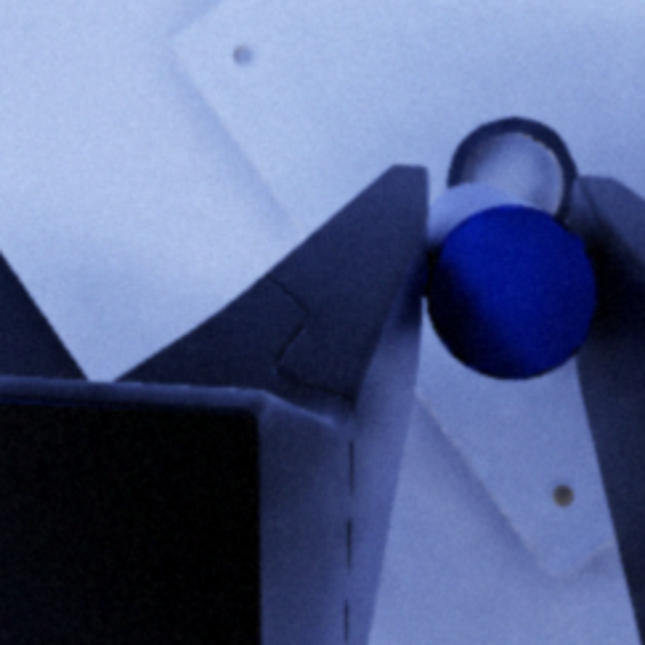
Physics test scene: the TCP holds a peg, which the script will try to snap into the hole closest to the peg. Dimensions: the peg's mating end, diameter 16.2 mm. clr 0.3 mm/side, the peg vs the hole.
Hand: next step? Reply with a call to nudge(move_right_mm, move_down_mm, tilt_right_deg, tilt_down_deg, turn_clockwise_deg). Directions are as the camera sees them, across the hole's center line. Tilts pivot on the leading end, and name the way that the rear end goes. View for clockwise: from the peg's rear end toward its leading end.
nudge(6.6, -7.2, -3, -1, 0)
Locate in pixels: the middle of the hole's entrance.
(512, 184)
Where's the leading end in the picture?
(475, 239)
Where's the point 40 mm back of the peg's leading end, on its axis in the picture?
(502, 277)
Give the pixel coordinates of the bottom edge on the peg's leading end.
(475, 297)
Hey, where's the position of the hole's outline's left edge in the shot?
(460, 183)
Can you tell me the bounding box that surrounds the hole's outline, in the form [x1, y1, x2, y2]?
[461, 133, 563, 235]
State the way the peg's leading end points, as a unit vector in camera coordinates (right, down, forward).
[0.00, 0.05, 1.00]
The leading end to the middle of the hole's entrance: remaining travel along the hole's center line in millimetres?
Can't tell exactly from nearly end-on: about 15 to 33 mm. A side view would help.
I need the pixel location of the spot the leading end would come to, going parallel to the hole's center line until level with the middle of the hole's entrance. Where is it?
(473, 227)
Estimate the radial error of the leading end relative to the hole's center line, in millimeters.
9.8 mm
